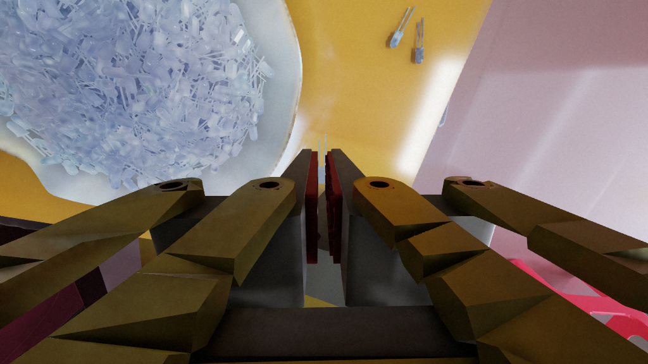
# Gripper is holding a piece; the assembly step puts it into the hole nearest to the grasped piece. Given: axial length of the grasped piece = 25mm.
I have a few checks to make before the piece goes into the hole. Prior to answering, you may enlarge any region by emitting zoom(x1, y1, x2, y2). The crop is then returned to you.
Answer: zoom(240, 130, 410, 300)
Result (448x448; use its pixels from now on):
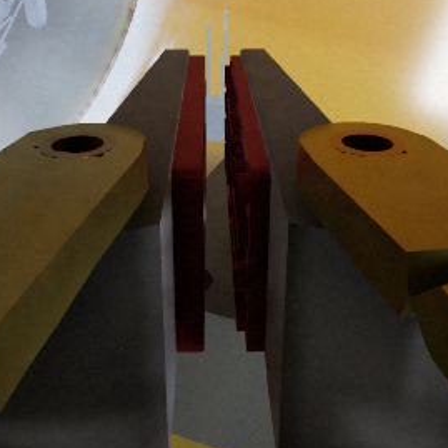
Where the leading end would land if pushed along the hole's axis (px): (211, 266)
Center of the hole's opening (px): (191, 279)
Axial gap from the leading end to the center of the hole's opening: 29.5 mm

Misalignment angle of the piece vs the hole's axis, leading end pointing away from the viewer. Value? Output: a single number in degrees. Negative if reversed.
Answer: 1

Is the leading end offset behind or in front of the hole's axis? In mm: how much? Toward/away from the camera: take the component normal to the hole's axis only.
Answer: 4.6 mm behind

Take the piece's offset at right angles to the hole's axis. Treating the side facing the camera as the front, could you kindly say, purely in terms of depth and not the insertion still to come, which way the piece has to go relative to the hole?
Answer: Toward the front

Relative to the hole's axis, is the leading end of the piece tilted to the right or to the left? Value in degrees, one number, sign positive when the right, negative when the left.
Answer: -1
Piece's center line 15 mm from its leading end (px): (216, 66)
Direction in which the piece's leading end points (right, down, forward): [-0.03, 0.92, 0.40]
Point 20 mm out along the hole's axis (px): (191, 194)
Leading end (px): (213, 140)
